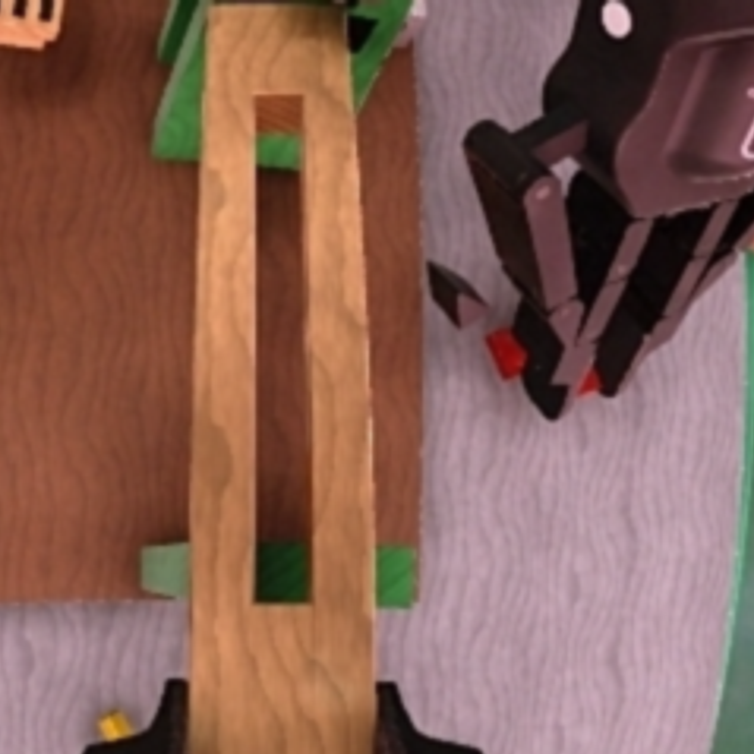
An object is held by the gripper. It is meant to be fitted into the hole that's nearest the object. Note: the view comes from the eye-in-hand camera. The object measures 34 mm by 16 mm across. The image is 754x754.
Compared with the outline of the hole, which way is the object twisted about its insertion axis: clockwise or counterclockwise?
It's twisted counterclockwise.

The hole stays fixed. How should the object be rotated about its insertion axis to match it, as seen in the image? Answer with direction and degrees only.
clockwise 12 degrees

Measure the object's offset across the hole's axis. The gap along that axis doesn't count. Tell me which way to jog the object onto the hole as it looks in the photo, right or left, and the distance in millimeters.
Right, 7.1 millimeters

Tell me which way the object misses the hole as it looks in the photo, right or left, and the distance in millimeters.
Left, 7.1 millimeters

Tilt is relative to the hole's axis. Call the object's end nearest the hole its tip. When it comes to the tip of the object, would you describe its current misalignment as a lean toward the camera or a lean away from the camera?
Away

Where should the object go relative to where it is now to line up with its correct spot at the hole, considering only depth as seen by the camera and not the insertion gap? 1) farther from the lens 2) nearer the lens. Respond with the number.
1

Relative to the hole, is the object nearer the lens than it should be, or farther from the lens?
Nearer

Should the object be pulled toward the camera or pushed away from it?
pushed
